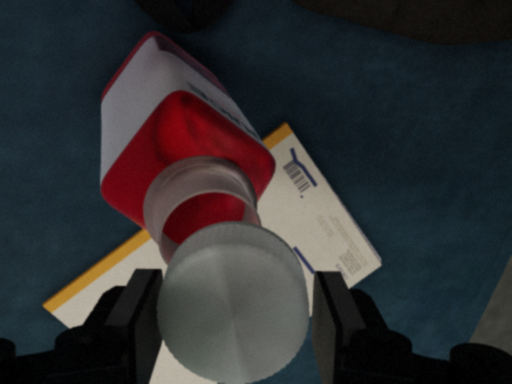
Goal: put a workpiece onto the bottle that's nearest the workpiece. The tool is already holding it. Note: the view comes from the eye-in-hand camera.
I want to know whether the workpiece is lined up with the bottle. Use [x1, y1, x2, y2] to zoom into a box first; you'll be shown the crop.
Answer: [100, 130, 330, 360]
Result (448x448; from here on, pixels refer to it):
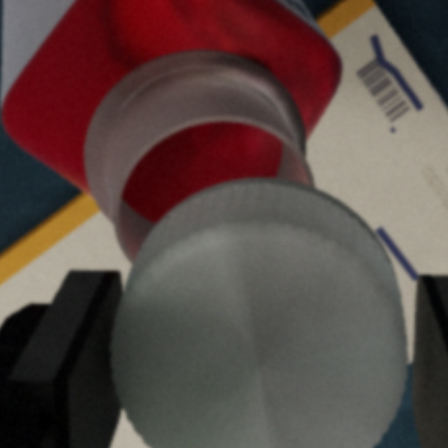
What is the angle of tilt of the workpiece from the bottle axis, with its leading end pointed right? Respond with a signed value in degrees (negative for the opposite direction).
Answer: +10
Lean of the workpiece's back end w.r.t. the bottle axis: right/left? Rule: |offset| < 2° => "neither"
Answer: left
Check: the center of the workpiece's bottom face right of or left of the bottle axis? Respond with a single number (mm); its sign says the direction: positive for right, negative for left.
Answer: +1.7
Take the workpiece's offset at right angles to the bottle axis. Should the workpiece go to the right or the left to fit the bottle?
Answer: It should go to the left.
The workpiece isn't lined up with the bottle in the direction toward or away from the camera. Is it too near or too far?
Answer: Too far
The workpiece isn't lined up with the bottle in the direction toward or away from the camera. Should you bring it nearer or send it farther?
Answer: Nearer
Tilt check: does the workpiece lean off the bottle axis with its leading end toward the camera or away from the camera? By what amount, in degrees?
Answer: away, 15°
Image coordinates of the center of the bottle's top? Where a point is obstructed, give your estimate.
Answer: [217, 209]
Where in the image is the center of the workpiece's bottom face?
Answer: [264, 308]
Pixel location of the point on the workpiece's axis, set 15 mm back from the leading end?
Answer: [261, 354]
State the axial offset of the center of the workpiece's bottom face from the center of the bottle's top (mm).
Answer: 23.8 mm
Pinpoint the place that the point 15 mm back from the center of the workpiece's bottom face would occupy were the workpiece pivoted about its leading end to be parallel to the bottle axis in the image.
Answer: [287, 370]
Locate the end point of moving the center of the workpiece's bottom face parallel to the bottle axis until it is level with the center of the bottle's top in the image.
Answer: [233, 226]
